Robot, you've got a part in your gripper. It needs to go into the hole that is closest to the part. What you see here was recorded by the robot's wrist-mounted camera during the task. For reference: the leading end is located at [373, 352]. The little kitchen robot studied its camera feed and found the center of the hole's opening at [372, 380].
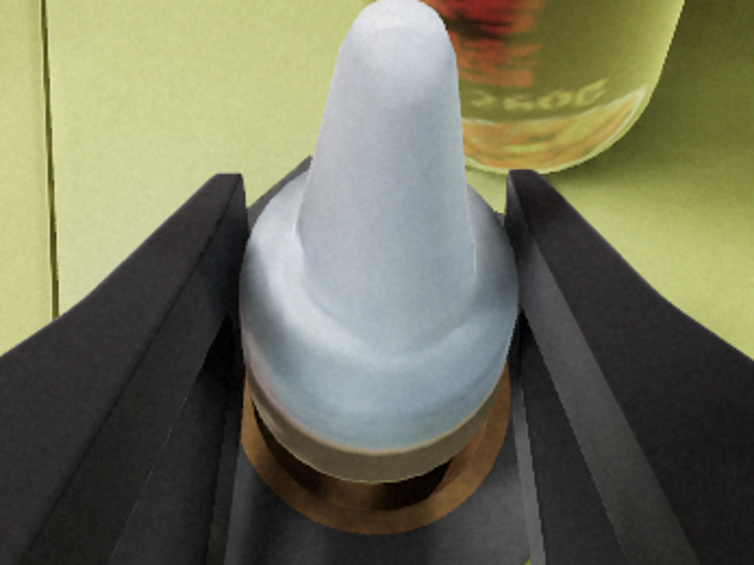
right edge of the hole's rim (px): [491, 386]
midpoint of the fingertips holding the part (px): [376, 216]
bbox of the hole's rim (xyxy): [250, 264, 490, 510]
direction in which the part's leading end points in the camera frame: [-0.04, 0.58, 0.81]
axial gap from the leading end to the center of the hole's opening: 11 mm
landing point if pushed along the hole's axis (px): [358, 377]
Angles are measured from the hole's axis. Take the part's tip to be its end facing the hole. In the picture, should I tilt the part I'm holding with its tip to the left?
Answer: Yes
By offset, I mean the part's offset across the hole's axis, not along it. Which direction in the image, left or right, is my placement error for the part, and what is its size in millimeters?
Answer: Left, 2 mm
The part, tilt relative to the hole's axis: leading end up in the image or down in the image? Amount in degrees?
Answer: down, 5°
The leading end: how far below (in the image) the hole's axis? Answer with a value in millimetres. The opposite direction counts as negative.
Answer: 0
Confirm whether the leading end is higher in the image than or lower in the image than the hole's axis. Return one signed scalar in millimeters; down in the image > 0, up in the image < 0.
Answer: 0
